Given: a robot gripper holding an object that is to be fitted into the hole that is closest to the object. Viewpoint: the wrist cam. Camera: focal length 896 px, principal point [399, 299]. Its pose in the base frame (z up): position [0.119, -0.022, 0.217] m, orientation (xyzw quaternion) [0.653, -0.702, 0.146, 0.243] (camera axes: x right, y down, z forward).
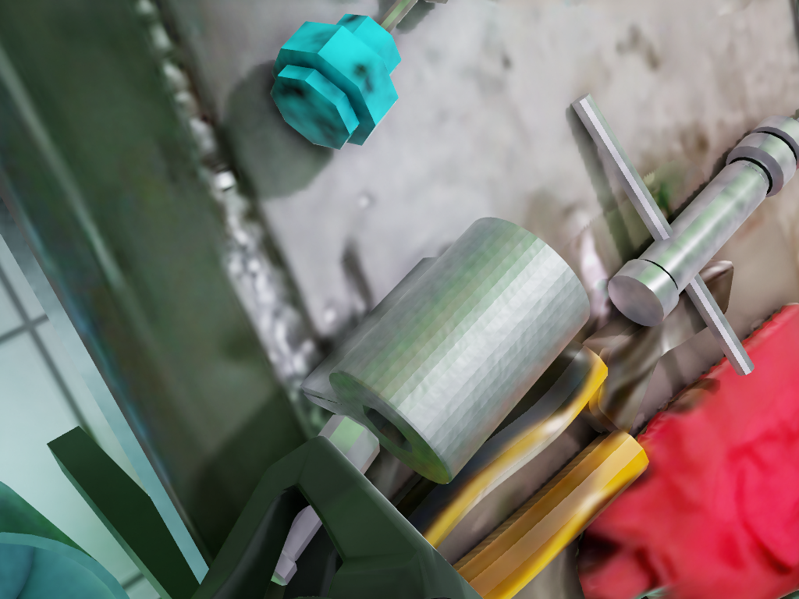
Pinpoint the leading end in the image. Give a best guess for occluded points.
[358, 430]

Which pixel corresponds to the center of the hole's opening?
[387, 429]

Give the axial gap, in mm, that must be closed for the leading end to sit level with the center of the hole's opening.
5 mm

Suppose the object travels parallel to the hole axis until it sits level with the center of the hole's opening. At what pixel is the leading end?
[375, 411]

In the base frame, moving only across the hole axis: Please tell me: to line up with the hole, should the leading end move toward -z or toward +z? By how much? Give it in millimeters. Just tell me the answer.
1 mm -z

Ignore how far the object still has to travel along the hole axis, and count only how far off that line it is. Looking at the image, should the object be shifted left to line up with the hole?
No

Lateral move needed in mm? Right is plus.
4 mm

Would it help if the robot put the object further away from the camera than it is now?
Yes

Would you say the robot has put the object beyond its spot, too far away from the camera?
No

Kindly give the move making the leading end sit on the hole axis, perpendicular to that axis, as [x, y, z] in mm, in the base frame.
[-4.7, -3.6, -1.3]

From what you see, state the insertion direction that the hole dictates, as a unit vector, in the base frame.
[0.61, -0.79, 0.00]

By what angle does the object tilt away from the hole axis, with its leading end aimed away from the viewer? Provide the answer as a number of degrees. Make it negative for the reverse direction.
6

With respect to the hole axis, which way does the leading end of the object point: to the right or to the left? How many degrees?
7 degrees left

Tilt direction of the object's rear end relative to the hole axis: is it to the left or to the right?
right
